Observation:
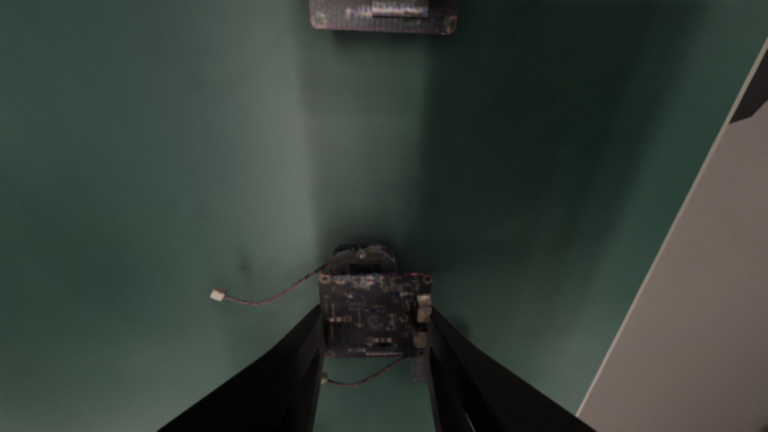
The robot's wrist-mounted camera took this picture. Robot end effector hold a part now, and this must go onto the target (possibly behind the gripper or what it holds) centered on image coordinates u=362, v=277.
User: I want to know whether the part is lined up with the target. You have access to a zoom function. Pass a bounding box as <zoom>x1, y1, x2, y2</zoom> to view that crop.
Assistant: <zoom>280, 210, 470, 400</zoom>
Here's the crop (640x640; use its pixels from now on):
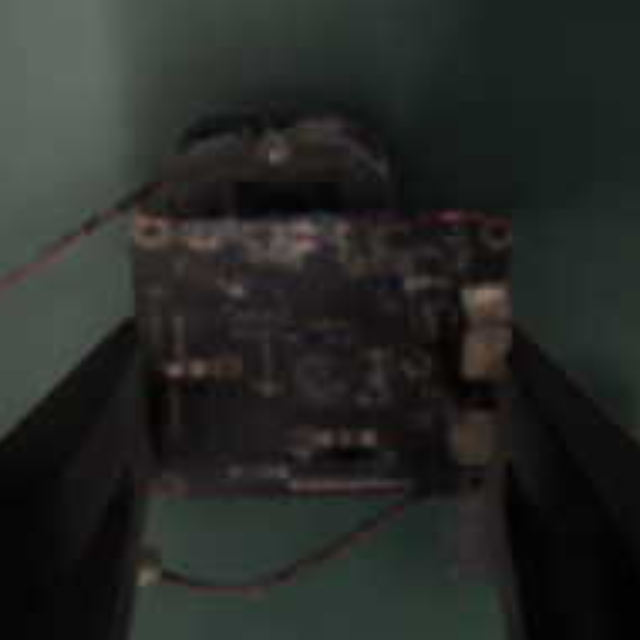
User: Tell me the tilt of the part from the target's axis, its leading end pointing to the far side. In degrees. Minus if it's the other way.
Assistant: 1.1
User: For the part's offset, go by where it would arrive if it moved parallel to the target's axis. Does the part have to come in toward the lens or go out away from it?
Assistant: in
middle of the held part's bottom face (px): (319, 355)
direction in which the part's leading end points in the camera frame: [-0.04, -0.39, 0.92]
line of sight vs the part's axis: 43.0 deg
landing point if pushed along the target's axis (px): (319, 286)
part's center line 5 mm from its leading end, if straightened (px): (319, 391)
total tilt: 1.2 deg
